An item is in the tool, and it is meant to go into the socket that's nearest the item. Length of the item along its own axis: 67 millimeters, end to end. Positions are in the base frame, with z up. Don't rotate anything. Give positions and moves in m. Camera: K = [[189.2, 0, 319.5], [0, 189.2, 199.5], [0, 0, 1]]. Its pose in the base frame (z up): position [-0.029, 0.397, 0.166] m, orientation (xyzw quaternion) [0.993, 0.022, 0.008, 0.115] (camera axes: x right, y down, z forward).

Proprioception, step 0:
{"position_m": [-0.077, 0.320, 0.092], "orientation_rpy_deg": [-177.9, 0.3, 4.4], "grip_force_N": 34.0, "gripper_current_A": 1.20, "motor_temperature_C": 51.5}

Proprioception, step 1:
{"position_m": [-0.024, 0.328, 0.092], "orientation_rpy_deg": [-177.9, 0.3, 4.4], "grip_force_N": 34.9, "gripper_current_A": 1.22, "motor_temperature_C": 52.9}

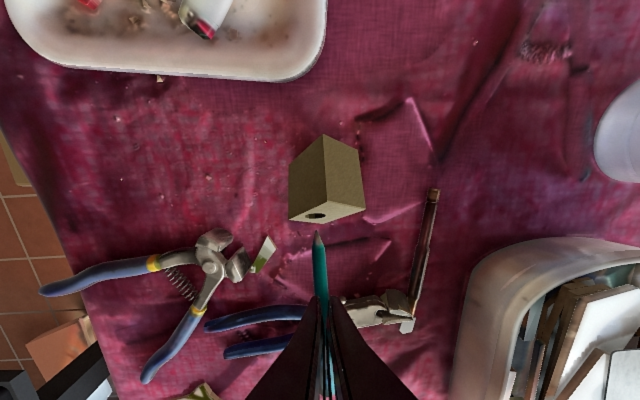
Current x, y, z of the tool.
[-0.024, 0.328, 0.092]

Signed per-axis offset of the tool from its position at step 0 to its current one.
[0.053, 0.008, 0.000]

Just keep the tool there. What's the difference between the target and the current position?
[0.000, 0.000, 0.000]
